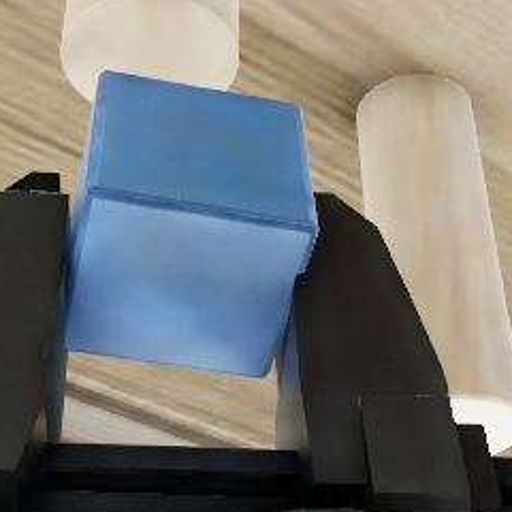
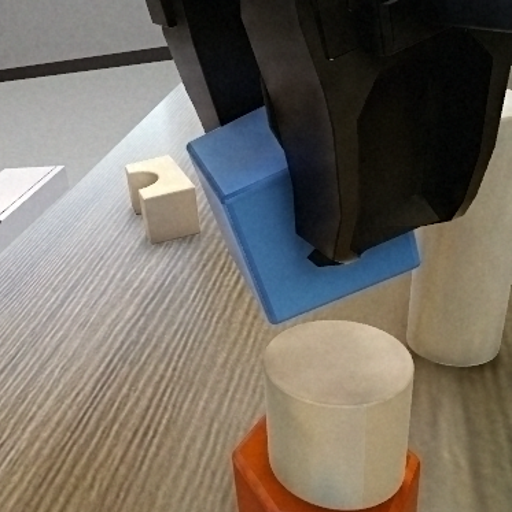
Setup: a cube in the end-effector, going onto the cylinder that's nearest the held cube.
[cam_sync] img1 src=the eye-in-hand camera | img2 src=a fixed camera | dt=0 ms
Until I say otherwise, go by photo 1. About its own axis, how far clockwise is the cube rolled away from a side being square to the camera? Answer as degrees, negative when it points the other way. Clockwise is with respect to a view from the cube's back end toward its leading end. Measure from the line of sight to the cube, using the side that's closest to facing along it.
11
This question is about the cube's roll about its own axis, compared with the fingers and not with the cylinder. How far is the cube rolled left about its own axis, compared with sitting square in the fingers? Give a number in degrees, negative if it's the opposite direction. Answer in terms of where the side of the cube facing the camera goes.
-9
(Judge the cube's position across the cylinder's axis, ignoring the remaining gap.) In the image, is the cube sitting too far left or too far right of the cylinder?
Right
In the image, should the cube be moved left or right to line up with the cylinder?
Left
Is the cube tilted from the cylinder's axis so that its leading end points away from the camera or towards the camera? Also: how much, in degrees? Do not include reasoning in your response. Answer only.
away, 15 degrees
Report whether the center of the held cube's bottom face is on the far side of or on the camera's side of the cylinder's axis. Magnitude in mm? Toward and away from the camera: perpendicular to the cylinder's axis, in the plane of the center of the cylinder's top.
camera's side, 0.7 mm
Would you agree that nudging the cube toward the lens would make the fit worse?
Yes
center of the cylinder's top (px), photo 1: (149, 61)
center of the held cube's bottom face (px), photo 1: (183, 161)
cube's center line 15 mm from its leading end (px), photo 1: (182, 225)
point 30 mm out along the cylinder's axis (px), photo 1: (143, 210)
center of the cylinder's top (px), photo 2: (334, 357)
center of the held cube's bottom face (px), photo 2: (314, 259)
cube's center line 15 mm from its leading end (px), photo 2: (294, 197)
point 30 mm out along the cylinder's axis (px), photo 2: (333, 229)
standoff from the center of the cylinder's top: 21.2 mm
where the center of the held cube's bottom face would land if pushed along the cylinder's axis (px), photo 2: (316, 344)
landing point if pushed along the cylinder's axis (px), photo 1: (184, 59)
